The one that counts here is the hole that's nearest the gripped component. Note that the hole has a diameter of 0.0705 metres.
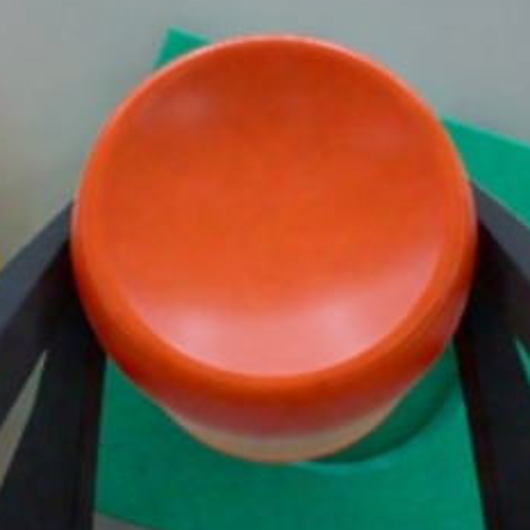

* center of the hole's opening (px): (353, 345)
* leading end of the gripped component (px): (278, 319)
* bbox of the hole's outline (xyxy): [215, 211, 479, 474]
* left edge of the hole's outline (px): (215, 347)
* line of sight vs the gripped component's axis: 10°
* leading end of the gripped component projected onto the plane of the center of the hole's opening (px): (274, 317)
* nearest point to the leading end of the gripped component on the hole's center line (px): (362, 348)
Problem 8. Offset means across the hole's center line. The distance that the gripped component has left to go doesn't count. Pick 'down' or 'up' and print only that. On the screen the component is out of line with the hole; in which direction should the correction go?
down
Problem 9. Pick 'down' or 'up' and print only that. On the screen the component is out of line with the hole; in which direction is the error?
up
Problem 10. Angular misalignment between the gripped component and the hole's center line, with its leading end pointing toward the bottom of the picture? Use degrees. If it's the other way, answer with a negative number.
12
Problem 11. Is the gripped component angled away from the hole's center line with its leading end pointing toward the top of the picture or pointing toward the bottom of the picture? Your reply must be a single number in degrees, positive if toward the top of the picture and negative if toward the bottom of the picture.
-12
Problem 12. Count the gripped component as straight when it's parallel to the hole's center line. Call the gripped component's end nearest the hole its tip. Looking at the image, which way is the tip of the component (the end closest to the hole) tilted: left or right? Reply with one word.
right
